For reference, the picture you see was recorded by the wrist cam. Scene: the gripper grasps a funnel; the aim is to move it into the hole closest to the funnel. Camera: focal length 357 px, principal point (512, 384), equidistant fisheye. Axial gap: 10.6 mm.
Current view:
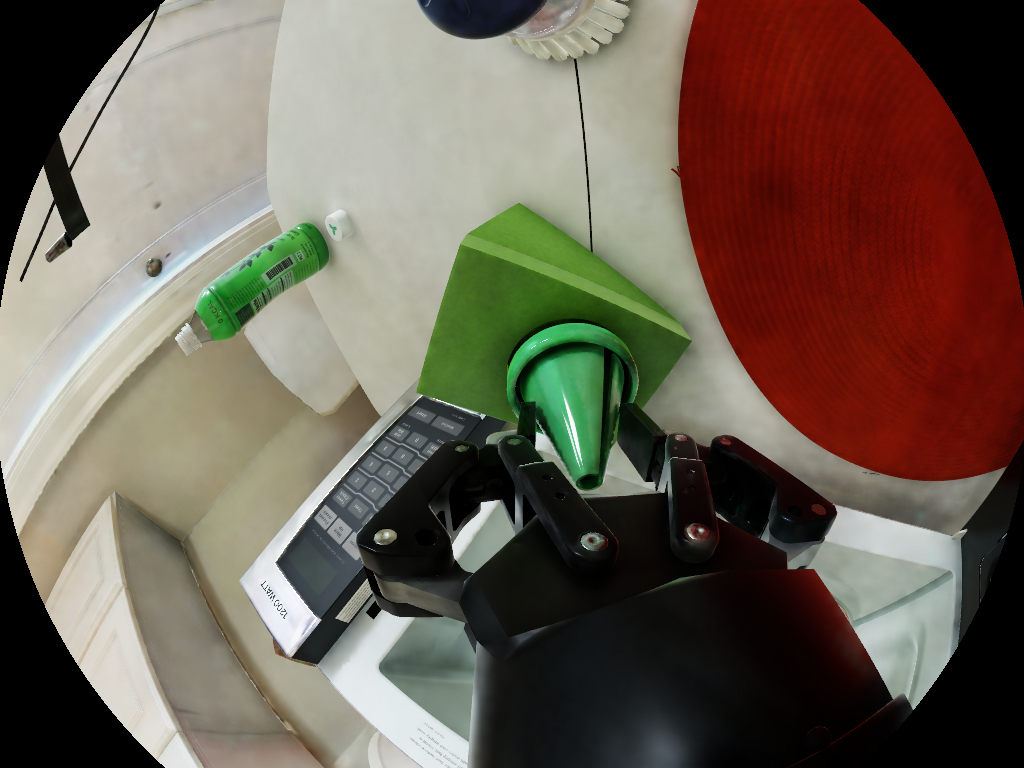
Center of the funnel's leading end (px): (571, 380)
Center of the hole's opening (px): (568, 374)
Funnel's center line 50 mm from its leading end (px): (583, 448)
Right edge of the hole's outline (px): (629, 364)
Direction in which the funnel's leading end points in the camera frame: [0.02, -0.59, 0.80]
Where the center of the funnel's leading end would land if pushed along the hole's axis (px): (570, 369)
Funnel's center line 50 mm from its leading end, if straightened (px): (581, 449)
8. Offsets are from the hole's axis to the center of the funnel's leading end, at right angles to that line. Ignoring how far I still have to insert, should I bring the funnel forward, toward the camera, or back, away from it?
I should bring it back.
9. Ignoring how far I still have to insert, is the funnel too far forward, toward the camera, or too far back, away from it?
It's too far forward.
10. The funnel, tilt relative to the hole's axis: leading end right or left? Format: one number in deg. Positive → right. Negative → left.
-1
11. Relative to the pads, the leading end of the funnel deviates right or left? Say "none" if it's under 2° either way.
none
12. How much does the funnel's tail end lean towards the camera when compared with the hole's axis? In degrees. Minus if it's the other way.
+1
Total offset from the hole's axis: 3.4 mm
